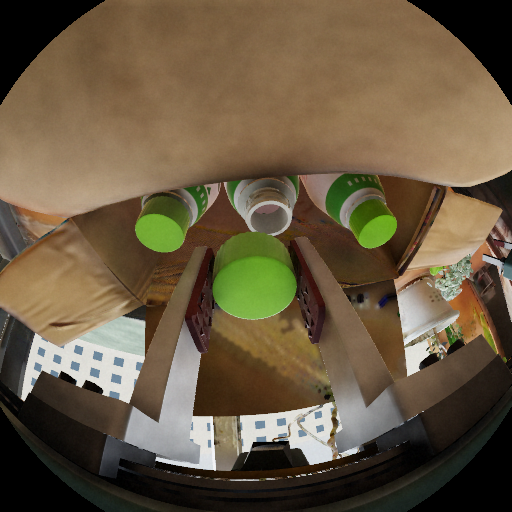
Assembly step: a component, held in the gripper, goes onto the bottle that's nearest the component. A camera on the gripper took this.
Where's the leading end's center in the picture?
(252, 265)
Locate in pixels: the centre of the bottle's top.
(269, 219)
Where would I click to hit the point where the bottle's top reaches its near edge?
(267, 200)
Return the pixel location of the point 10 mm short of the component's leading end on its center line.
(254, 281)
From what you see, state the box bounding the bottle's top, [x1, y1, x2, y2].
[246, 201, 291, 236]
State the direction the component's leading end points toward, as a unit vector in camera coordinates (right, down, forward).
[-0.06, -0.53, 0.84]
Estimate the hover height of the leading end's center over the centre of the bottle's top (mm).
33.6
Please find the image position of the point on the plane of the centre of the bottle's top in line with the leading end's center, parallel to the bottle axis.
(249, 216)
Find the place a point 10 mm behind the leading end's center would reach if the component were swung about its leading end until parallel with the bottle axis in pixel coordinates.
(254, 286)
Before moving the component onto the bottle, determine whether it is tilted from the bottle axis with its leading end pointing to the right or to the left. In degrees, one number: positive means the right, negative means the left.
-2
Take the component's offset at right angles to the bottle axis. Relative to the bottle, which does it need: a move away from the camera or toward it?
away
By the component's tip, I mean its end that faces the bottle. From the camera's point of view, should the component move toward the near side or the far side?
Toward the far side.
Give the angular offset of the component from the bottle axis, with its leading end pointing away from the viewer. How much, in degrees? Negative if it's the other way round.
16
